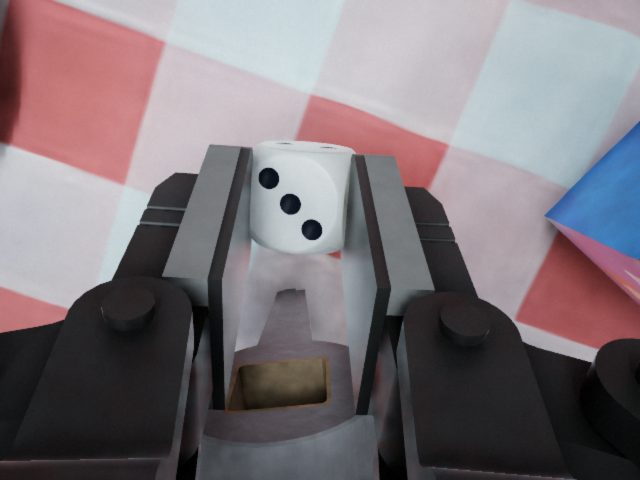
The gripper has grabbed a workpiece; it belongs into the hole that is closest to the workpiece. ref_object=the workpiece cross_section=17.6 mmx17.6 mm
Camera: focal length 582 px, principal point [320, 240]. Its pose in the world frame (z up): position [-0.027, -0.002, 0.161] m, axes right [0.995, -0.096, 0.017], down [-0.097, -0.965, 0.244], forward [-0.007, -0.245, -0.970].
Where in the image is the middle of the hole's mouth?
[279, 382]
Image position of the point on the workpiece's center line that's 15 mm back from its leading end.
[305, 160]
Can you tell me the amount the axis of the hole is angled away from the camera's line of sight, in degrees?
63°
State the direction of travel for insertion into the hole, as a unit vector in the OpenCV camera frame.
[0.10, 0.96, 0.24]
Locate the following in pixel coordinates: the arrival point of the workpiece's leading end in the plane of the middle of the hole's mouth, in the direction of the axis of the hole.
[315, 381]
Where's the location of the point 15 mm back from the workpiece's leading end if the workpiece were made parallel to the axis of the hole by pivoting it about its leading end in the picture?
[291, 160]
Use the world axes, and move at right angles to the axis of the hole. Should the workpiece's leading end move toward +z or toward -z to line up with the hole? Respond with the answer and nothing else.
-z
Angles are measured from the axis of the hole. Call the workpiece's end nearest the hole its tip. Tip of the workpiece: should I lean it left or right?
Right.
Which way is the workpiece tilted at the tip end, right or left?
Left
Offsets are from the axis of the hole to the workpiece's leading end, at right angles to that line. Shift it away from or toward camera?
Away
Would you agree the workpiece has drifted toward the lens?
Yes
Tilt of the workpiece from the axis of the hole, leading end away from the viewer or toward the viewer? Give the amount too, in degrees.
Away, 2°
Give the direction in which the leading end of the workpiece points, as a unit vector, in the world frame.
[-0.16, -0.99, -0.02]
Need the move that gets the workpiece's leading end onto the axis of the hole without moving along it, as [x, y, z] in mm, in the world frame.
[-6.9, 0.0, -0.6]
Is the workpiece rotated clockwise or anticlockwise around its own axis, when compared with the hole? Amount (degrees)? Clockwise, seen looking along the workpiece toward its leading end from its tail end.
Clockwise, 13°
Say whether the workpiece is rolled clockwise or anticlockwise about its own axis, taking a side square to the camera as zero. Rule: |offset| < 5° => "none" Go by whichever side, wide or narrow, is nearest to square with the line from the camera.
Clockwise
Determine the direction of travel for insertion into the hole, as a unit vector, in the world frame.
[0.00, -1.00, 0.00]
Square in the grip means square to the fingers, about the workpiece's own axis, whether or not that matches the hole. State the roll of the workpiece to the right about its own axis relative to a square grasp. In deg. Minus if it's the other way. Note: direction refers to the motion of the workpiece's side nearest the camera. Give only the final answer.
-15
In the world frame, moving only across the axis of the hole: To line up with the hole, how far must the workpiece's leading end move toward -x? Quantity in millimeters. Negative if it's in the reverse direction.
6.9
